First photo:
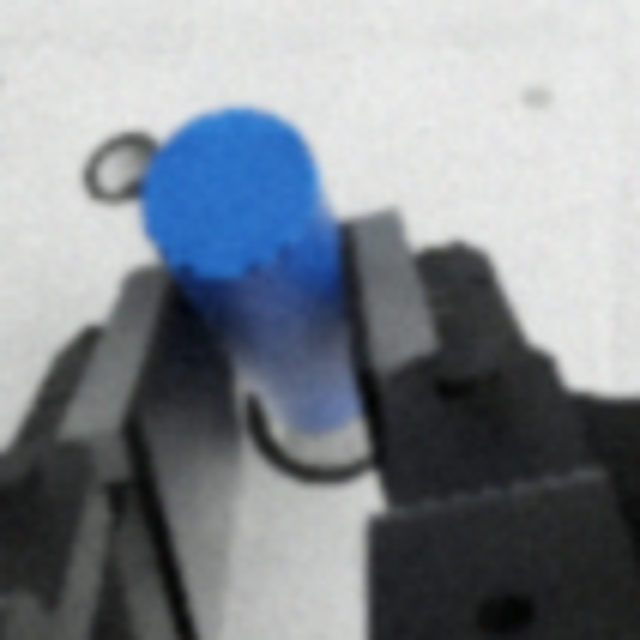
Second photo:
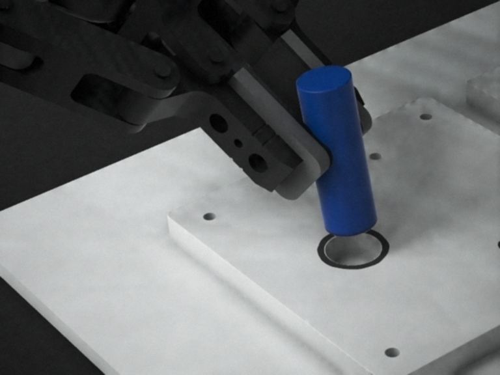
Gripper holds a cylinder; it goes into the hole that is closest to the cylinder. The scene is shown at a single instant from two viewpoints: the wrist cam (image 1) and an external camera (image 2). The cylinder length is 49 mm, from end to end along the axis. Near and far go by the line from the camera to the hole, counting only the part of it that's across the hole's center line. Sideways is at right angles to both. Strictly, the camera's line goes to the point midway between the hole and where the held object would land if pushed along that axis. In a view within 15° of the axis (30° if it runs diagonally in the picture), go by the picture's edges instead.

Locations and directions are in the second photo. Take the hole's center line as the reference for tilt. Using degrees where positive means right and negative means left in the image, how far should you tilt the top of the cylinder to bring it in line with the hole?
7°
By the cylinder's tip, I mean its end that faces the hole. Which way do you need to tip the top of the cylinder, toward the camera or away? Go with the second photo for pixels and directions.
toward
